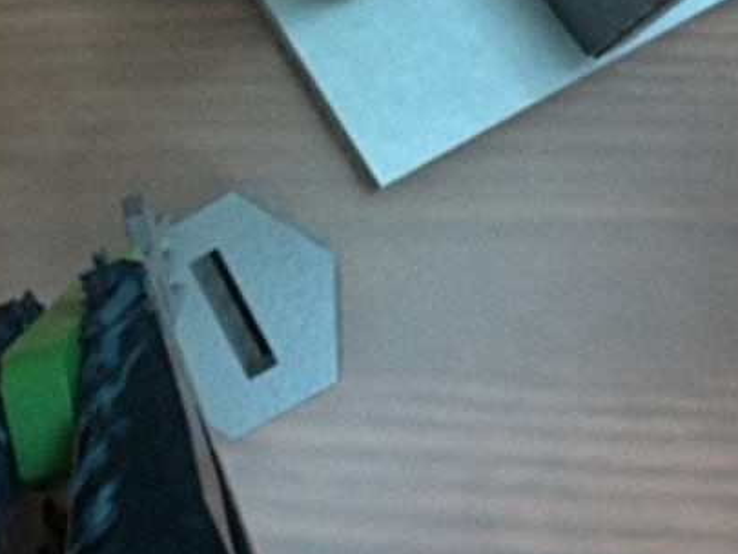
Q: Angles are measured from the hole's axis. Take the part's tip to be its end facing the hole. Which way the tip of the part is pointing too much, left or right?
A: It points too much to the left.
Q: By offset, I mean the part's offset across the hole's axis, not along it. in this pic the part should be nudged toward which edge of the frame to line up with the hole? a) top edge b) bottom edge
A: b
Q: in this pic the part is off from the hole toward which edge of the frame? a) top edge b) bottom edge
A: a
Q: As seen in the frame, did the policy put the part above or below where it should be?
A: Above
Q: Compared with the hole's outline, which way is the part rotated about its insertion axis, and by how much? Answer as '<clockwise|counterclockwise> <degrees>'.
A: clockwise 15
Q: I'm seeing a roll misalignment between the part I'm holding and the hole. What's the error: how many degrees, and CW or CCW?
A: 15° CW
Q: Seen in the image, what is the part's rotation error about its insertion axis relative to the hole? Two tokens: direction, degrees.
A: clockwise 15
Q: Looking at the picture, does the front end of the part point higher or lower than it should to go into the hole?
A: higher
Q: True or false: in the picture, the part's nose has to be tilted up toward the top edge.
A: False
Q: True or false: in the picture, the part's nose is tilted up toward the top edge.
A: True
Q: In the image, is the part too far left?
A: Yes
